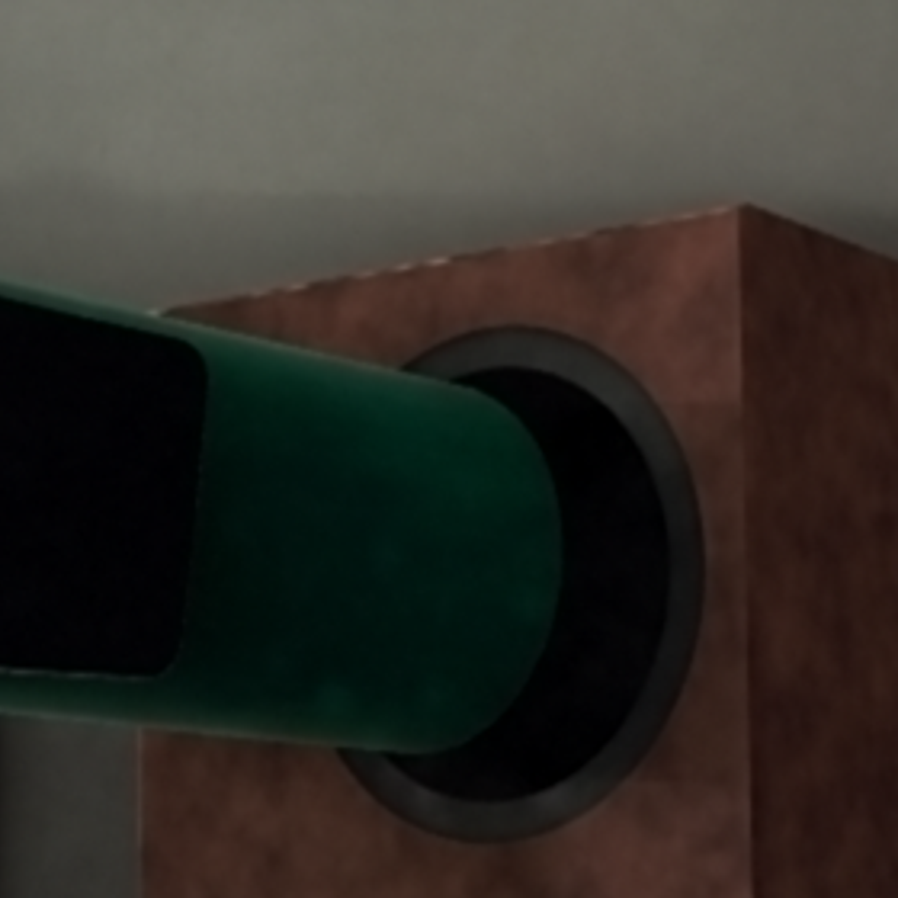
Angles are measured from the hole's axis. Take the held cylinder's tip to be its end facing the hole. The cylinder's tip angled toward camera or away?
toward
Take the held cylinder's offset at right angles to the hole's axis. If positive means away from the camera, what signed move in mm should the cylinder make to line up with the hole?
-3 mm
